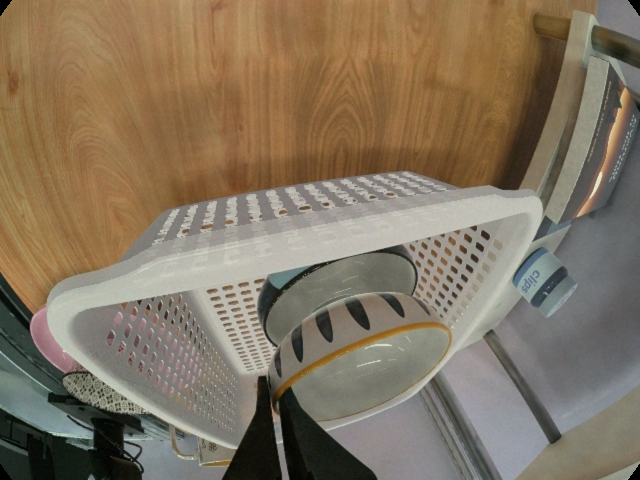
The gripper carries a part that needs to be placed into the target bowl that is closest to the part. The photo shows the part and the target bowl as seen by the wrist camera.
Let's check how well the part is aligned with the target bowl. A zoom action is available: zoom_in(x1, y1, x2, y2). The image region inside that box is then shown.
zoom_in(140, 140, 470, 470)
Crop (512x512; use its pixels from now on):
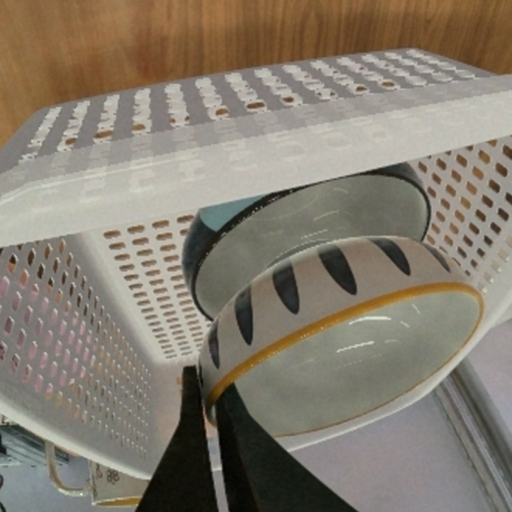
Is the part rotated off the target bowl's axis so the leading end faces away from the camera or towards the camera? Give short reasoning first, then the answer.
If it were straight, the part would be seen about 61° from end-on
It's seen about 56° from end-on
Its rear end leans 61 - 56 = 5° towards the camera, so its leading end points away from the camera
So: Away
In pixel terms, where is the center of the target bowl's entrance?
(319, 267)
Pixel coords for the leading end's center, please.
(309, 278)
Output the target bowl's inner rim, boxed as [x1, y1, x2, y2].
[197, 176, 427, 330]
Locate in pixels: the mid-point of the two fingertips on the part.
(205, 387)
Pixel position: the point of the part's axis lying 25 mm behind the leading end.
(329, 324)
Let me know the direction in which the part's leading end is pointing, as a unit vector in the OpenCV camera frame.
[-0.28, -0.56, 0.78]
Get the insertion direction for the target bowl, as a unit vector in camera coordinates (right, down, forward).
[-0.31, -0.62, 0.72]
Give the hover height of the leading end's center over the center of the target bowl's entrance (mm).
3.2
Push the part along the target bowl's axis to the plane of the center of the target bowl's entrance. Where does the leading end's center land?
(307, 273)
